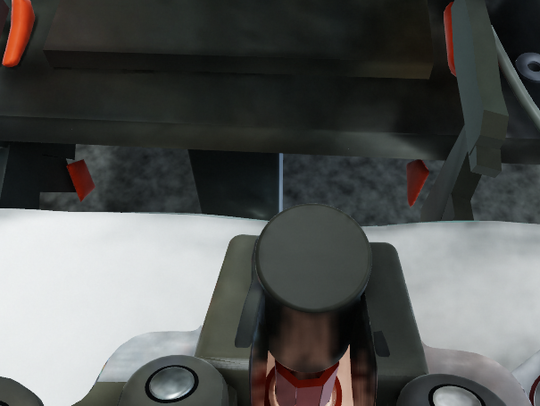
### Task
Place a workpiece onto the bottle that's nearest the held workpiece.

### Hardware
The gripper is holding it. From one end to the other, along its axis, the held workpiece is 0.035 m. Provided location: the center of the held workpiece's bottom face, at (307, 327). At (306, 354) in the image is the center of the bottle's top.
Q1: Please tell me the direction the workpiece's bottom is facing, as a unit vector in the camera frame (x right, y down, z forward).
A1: [0.01, 0.54, 0.84]
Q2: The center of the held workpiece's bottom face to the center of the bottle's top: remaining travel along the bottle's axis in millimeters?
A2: 2.5 mm
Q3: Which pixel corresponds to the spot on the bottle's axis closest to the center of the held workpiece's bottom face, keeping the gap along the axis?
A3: (306, 350)
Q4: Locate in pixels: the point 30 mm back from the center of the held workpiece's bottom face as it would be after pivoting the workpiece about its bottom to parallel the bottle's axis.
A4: (312, 263)
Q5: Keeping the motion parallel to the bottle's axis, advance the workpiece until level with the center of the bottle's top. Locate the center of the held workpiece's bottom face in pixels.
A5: (306, 331)
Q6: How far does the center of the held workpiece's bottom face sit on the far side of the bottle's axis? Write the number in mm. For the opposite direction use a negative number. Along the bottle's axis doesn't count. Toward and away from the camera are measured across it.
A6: 4.2
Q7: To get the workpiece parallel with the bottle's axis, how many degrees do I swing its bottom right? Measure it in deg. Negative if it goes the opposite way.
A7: 0
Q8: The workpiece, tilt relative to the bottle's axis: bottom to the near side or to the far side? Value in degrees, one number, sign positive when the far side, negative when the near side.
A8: 1
